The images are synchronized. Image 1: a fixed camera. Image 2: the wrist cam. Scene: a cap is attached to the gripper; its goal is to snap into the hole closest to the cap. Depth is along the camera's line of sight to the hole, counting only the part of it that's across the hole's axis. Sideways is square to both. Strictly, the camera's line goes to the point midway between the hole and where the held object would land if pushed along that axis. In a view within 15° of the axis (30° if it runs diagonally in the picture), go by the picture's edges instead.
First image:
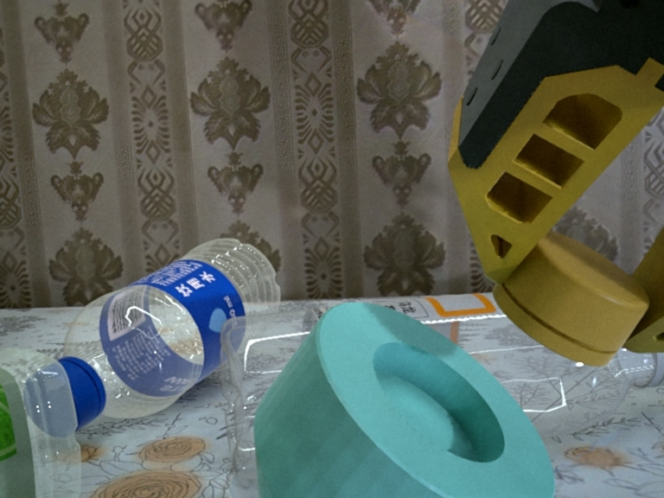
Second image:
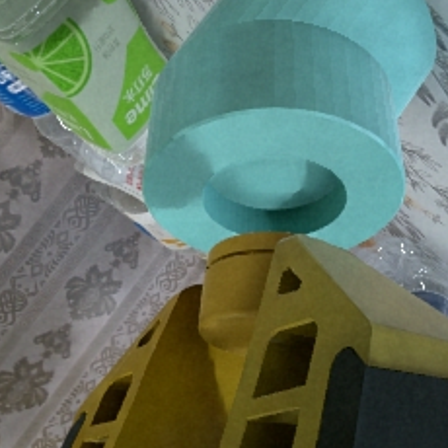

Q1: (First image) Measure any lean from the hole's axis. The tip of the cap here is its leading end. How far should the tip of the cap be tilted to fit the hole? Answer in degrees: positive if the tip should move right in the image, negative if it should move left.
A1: -6.7°

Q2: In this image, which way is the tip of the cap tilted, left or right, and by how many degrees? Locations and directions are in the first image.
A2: Right, 6.7 degrees

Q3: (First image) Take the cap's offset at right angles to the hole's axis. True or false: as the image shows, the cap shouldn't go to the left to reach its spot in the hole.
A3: False

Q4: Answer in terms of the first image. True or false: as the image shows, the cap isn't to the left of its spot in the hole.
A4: True

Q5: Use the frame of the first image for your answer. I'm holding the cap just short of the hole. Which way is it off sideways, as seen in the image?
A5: Right.

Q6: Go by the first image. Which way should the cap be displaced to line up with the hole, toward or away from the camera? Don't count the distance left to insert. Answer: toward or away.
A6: toward

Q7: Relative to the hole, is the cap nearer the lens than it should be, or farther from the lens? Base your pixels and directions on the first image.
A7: Farther
